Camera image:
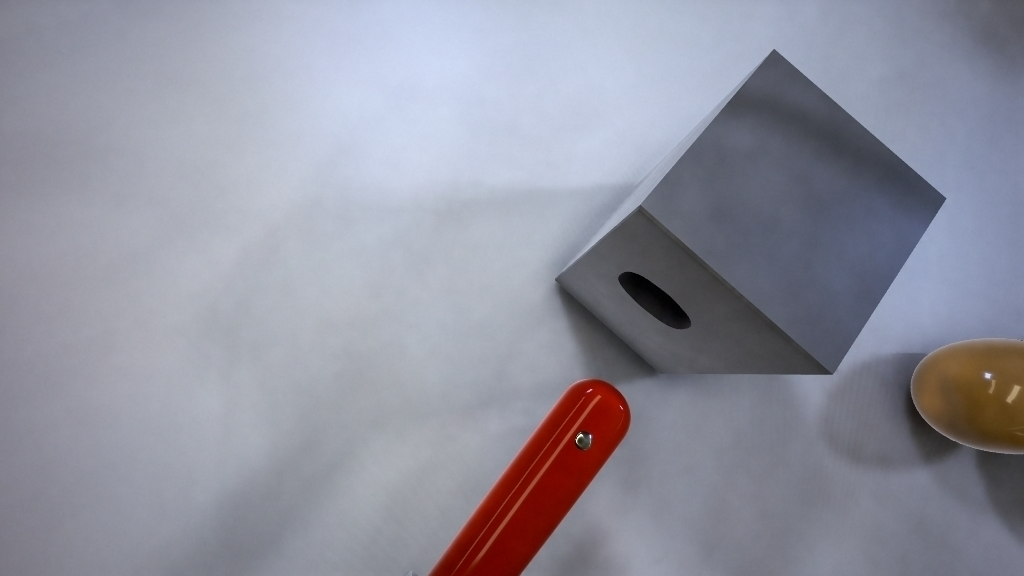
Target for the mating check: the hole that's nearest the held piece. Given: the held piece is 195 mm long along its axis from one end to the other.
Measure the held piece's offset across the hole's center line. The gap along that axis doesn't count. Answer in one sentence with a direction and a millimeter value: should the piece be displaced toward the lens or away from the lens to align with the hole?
It should be displaced 3.9 mm away from the lens.

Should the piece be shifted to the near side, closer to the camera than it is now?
No

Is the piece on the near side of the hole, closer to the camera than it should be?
Yes

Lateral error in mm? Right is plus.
6.2 mm
